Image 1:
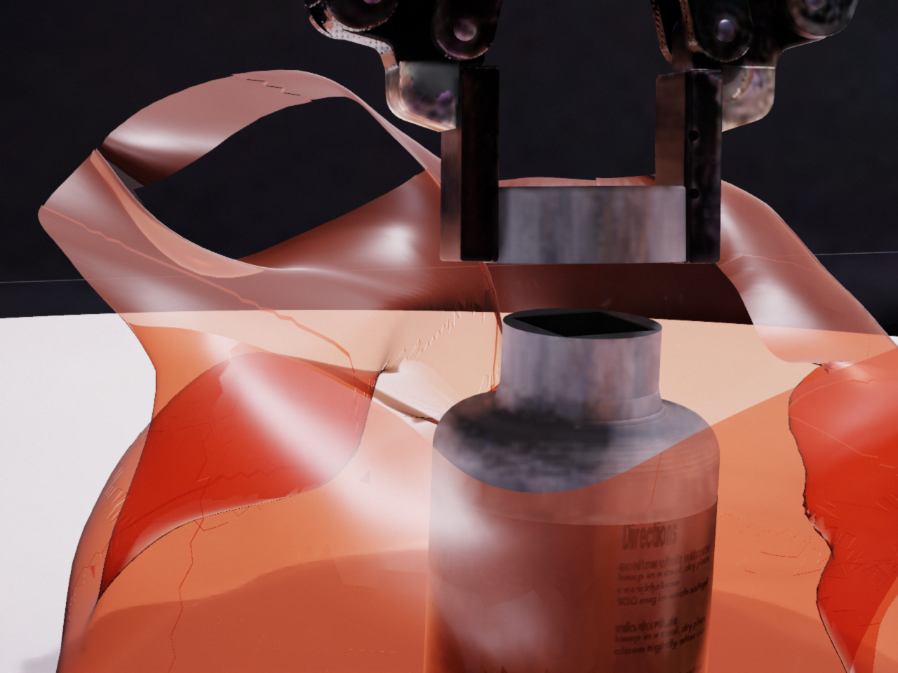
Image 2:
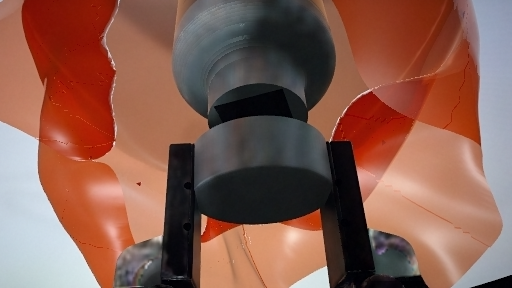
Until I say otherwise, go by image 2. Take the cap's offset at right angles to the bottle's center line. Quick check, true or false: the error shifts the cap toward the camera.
False
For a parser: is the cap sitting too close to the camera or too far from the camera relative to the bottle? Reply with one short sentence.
It is too far from the camera.
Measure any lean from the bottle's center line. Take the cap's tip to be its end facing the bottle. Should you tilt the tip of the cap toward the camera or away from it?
away
